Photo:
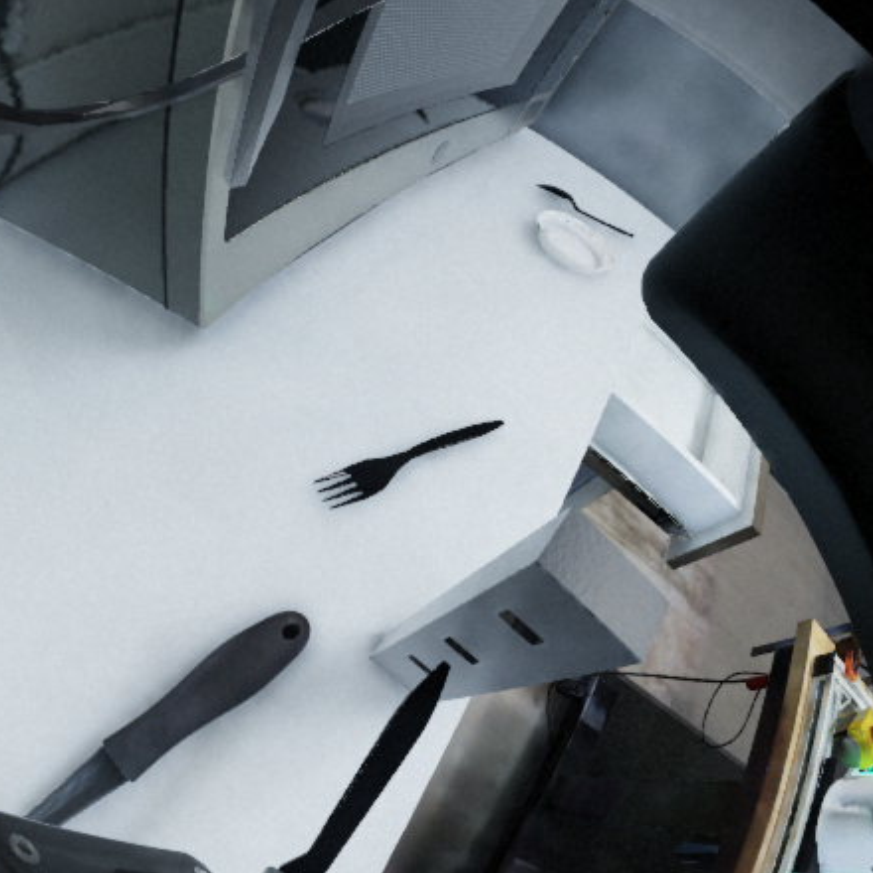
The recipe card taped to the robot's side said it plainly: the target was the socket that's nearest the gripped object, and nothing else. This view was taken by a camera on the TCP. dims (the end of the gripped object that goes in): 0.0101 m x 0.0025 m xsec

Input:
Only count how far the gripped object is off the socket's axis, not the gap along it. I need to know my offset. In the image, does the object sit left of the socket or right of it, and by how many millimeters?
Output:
Left of it, 1.7 mm
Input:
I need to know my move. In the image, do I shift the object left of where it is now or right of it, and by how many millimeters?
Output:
Right of it, 1.7 mm
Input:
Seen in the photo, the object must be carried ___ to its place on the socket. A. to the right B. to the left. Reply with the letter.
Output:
A
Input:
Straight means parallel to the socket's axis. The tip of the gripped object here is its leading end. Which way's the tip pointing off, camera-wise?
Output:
Away from the camera.
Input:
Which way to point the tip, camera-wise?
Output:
Toward the camera.
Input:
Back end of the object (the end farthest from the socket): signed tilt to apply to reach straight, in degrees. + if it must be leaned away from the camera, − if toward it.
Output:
11.7°
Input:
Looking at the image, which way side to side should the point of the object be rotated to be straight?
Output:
Right
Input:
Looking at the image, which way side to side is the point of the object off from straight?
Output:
Left
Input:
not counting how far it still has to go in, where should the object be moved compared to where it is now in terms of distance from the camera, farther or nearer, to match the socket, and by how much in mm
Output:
nearer, 7.1 mm
